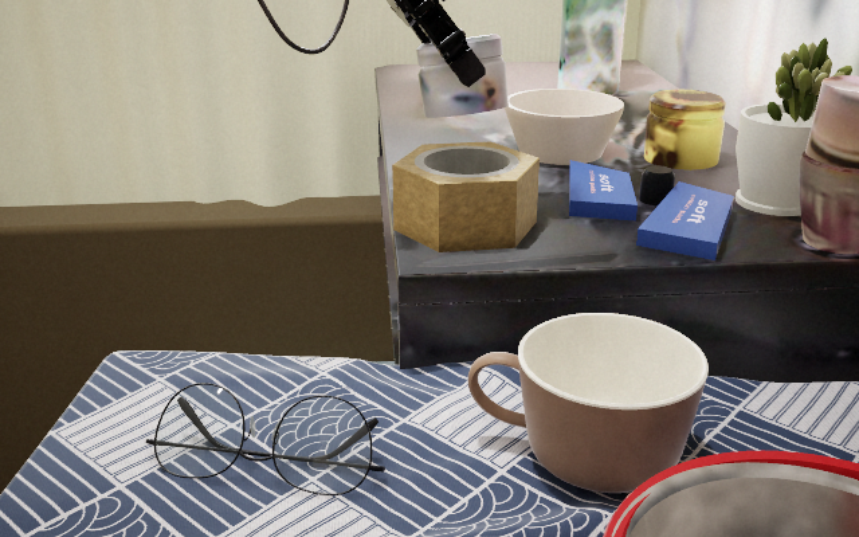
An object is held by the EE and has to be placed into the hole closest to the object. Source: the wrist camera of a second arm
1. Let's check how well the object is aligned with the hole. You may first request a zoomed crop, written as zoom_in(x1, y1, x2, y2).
zoom_in(390, 30, 550, 190)
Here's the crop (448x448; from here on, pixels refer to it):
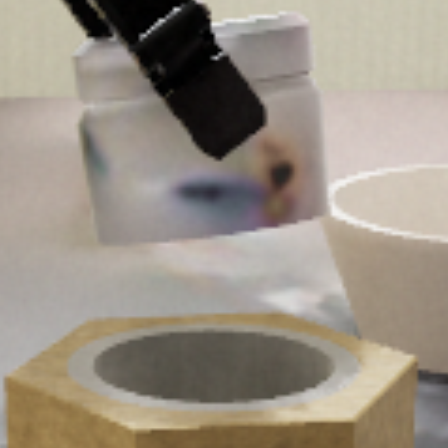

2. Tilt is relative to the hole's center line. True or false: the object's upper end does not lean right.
true

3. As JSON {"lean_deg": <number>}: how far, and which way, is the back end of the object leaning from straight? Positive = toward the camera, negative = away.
{"lean_deg": -9}

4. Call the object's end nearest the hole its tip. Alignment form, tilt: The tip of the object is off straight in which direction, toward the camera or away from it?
The tip is off straight by 9° toward the camera.

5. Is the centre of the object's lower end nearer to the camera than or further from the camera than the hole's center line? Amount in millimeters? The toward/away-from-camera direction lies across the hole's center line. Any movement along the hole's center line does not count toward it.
Unclear from this view: probably between 5 mm nearer and 9 mm further. A closer look or another angle would help.

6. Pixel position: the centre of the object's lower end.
(213, 226)

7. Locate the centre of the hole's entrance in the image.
(213, 365)

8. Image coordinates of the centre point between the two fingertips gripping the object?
(220, 134)

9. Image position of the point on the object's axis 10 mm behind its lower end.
(208, 186)

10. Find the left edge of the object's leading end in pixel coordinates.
(95, 241)

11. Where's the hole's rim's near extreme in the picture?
(212, 403)

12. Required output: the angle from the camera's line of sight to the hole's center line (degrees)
72

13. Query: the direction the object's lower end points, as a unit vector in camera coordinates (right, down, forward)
[0.13, 0.96, 0.25]

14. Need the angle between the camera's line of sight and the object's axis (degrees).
85

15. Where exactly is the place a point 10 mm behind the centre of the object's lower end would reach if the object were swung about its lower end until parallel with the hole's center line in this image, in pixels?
(214, 187)

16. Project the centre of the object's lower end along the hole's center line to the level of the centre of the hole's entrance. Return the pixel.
(211, 364)
